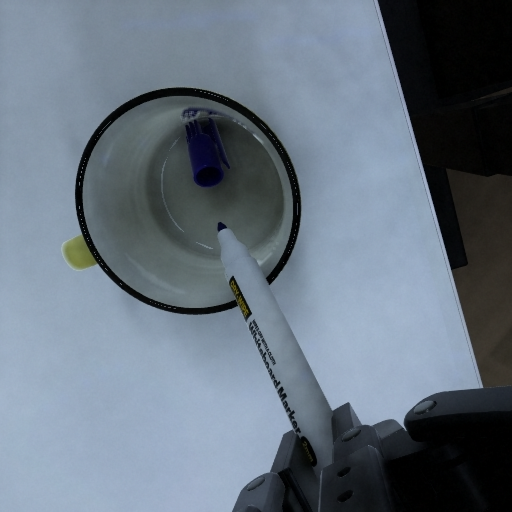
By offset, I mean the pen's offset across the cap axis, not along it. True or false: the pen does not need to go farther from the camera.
False
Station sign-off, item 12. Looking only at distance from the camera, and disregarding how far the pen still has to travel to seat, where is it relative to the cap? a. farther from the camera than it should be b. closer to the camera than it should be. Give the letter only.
b
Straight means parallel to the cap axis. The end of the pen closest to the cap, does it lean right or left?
It leans left.
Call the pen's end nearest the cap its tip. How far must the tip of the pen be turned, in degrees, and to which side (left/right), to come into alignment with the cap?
9 degrees, right
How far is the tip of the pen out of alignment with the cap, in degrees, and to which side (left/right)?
9 degrees, left
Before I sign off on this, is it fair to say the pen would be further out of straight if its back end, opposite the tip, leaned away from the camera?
No
